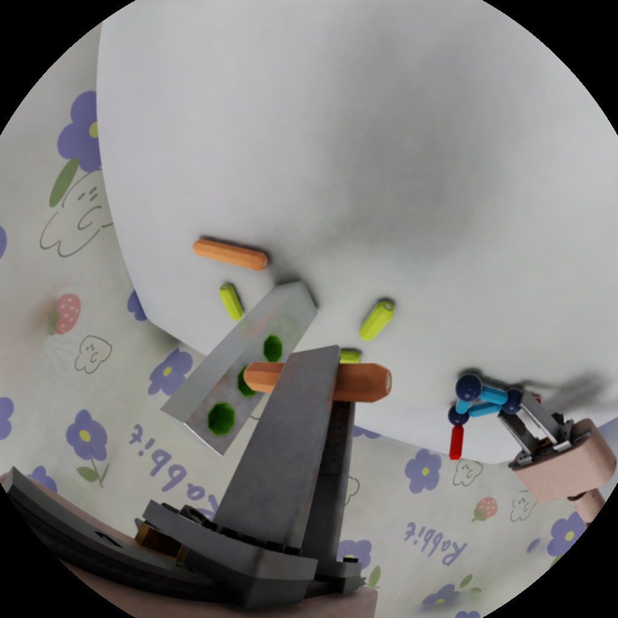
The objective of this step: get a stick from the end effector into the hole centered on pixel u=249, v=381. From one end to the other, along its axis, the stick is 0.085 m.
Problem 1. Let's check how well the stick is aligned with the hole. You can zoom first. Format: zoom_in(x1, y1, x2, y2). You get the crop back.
zoom_in(170, 310, 280, 420)
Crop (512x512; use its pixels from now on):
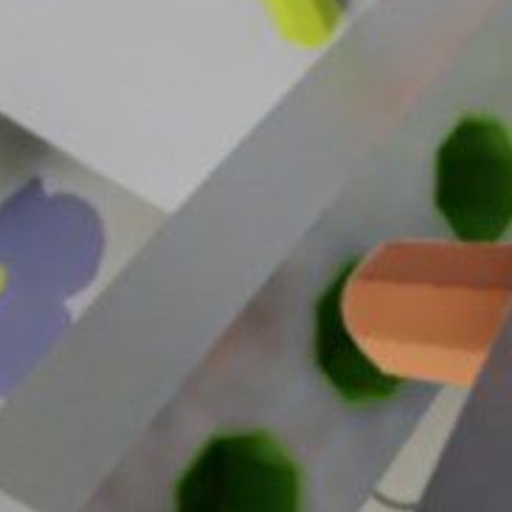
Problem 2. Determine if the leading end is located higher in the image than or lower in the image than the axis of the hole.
higher
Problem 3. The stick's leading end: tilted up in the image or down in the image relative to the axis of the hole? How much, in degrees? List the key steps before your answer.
Leading end at (371, 302)
20 mm back along its center line: (484, 313)
If it were straight, that would be at (484, 314)
The difference has a component of 0.8 px up in the image
At about 8.21 px/mm, that's 0.8 / 8.21 = 0.1 mm
Its tail end leans asin(0.1 / 20) = 0° that way
So: 0 degrees
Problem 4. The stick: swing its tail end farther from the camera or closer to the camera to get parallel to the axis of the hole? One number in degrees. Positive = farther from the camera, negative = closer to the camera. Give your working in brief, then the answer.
Leading end at (371, 302)
20 mm back along its center line: (484, 313)
If it were straight, that would be at (484, 314)
The difference has a component of 0.5 px closer to the camera
At about 5.52 px/mm, that's 0.5 / 5.52 = 0.1 mm
Its tail end leans asin(0.1 / 20) = 0° that way
So: 0
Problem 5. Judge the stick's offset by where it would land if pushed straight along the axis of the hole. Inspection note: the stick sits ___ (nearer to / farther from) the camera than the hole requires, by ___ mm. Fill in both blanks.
Nearer to, 13.0 mm
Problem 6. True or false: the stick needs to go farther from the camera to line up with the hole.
True
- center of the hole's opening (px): (369, 331)
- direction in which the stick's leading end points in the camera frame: [-0.83, 0.11, 0.55]
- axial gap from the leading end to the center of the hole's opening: 13.9 mm
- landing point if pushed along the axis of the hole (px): (305, 294)
